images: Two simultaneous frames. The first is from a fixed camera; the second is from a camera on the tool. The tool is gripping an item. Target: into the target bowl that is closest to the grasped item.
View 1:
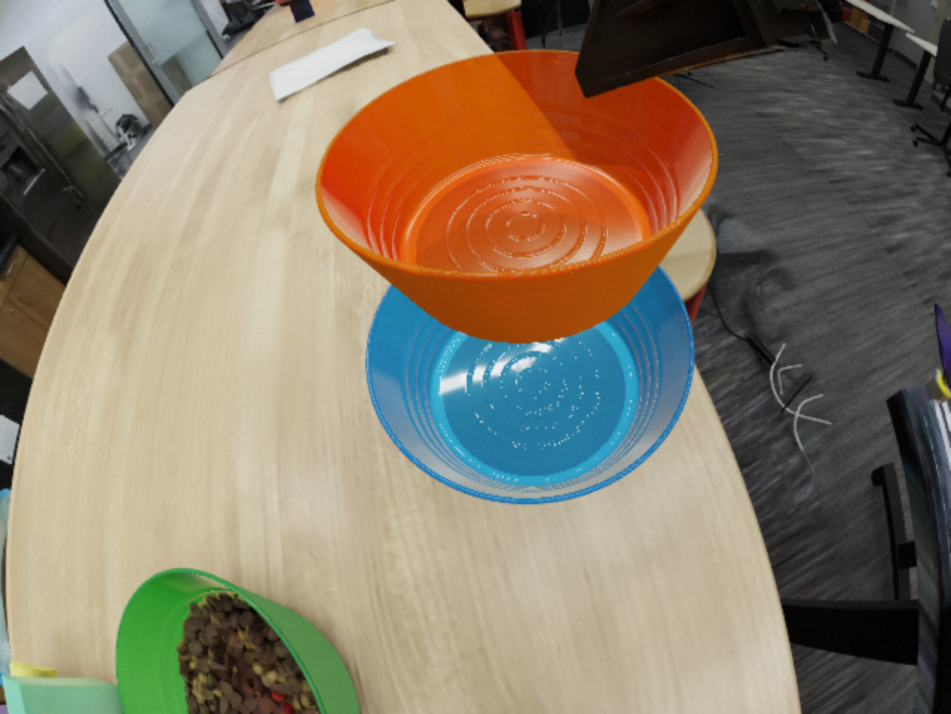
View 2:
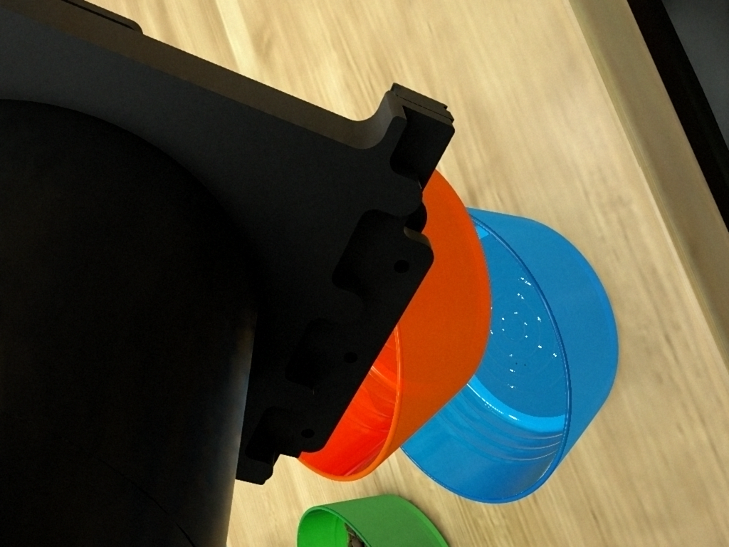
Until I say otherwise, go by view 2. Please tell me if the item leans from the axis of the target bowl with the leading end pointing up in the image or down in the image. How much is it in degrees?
0°
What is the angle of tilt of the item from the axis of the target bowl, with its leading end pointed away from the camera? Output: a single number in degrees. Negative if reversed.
-1
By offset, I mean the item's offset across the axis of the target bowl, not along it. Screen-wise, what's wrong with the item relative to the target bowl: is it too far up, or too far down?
It's too far up on the screen.
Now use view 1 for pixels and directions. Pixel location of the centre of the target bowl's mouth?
(527, 329)
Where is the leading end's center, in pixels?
(524, 232)
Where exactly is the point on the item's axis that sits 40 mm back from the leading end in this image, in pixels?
(513, 143)
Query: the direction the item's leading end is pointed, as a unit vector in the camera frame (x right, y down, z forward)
[0.17, 0.46, 0.87]
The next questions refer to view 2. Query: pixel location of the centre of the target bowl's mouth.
(439, 354)
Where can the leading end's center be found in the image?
(398, 275)
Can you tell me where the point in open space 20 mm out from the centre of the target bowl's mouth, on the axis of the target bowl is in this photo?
(400, 369)
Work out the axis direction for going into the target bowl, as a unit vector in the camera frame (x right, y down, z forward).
[0.80, -0.21, 0.57]
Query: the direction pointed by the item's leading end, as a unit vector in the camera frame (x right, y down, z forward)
[0.80, -0.22, 0.56]
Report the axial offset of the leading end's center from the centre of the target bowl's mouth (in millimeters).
13 mm
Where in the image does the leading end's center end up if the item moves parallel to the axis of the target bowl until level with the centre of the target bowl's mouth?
(424, 268)
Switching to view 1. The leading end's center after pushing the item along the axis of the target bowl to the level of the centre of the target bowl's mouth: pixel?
(527, 255)
